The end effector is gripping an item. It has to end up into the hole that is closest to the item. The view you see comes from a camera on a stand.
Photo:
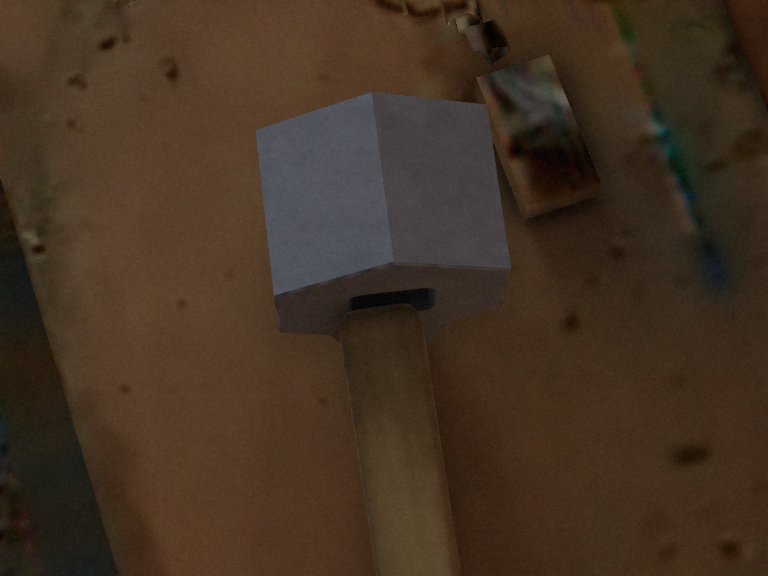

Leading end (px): [378, 318]
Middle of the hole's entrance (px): [392, 303]
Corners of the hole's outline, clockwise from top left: [347, 296], [437, 286], [434, 309], [348, 319]
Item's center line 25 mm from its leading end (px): [394, 417]
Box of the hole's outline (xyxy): [347, 286, 437, 319]
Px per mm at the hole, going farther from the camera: 1.1
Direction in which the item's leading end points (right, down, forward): [-0.14, -0.91, 0.39]
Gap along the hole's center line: 1.8 mm
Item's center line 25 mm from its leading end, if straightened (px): [391, 420]
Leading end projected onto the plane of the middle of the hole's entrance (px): [377, 311]

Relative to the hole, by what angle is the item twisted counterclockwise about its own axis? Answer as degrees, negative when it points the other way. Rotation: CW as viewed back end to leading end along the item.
0

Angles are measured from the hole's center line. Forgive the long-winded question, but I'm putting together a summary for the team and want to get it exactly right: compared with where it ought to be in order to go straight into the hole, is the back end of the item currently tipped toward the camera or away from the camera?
Toward

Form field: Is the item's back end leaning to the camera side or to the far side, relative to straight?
The back end leans 7° to the camera side.

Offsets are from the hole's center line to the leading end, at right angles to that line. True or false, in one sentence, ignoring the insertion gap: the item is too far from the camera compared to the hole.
True, it is too far from the camera.

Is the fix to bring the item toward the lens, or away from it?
Toward the lens, 5.6 mm.
